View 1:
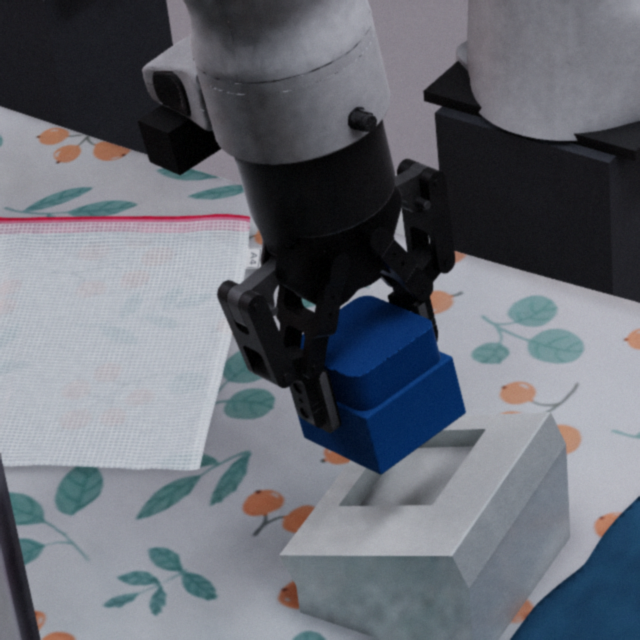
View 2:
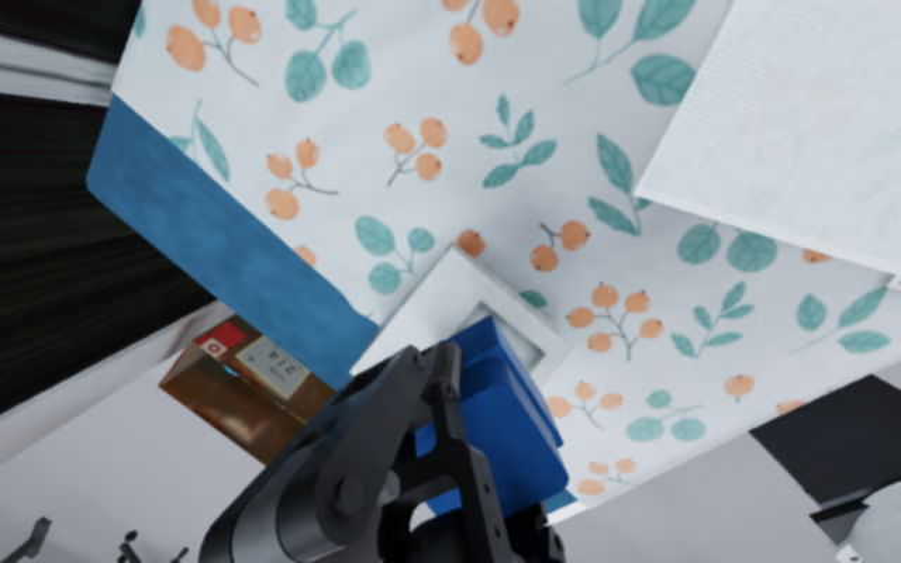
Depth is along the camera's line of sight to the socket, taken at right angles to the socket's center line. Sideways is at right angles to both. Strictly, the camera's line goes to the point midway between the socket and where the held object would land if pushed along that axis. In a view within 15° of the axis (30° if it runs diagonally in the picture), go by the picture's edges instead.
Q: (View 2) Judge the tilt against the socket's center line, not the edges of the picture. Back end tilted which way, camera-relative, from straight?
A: Away from the camera.
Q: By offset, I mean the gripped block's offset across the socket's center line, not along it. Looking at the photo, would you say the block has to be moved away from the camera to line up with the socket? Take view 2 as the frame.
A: Yes
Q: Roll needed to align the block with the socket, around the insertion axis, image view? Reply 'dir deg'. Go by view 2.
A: ccw 18.0
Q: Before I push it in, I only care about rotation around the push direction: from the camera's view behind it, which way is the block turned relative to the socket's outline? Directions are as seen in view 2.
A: Clockwise
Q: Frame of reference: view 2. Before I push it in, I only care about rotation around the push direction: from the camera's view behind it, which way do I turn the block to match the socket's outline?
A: Counterclockwise
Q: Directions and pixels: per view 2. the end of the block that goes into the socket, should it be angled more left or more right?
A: left
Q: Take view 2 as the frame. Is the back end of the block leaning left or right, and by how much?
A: Left, 9.1°
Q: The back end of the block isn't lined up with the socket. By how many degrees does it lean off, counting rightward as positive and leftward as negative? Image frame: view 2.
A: -9.1°
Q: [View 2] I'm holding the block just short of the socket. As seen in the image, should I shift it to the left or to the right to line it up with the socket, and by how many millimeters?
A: To the right, 14 mm
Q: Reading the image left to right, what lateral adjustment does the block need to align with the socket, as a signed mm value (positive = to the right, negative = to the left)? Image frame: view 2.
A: +14 mm
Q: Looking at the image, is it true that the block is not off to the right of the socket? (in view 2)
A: Yes
